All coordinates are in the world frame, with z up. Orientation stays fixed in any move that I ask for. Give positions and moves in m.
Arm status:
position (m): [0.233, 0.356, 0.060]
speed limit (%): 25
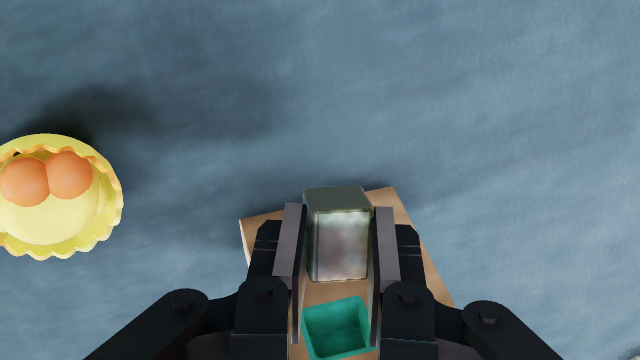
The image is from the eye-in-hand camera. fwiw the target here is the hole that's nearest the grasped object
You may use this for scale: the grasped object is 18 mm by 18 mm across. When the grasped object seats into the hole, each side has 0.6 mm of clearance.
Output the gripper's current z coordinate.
0.060 m
